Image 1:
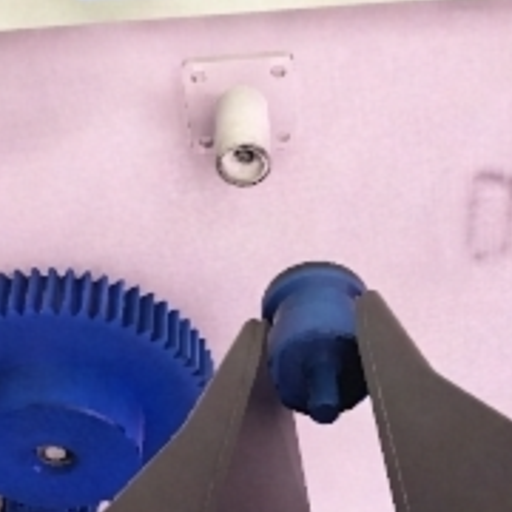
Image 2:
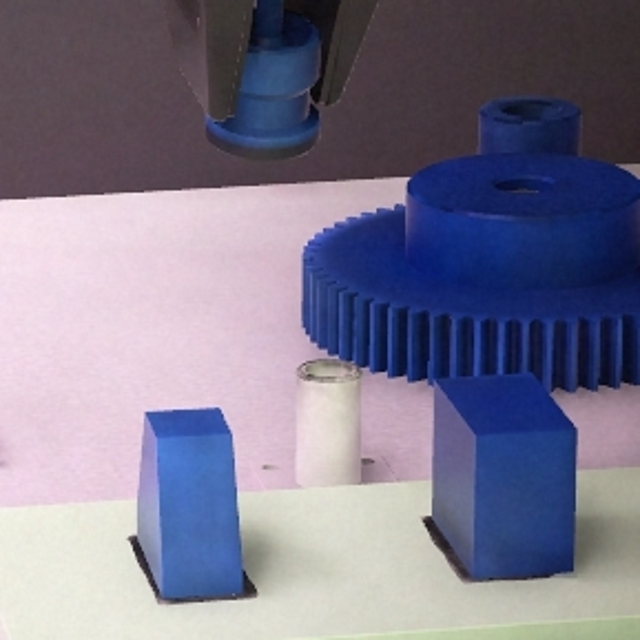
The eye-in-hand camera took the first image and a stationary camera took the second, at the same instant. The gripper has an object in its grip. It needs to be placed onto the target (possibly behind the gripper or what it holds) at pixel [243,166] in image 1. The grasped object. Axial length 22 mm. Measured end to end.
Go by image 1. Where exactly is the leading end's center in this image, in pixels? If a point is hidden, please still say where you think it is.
[316, 306]

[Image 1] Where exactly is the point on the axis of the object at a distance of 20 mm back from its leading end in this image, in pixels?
[324, 403]

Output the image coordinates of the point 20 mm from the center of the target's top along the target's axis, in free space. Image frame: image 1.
[246, 256]

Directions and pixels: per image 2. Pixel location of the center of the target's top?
[329, 368]

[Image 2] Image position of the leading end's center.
[262, 137]

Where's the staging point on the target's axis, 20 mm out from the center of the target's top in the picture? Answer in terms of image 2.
[330, 217]

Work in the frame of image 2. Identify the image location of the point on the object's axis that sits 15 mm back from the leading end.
[268, 27]

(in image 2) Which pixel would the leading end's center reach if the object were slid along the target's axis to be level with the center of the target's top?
[261, 374]

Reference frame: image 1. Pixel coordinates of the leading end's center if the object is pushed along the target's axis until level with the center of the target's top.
[302, 158]

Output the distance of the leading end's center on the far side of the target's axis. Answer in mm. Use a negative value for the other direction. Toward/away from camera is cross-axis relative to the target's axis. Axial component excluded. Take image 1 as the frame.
-1

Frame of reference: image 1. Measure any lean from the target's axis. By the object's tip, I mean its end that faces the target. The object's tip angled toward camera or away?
away

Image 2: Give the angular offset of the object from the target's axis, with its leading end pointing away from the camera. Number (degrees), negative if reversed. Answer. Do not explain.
+11

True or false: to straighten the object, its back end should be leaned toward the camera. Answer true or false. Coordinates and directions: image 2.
false
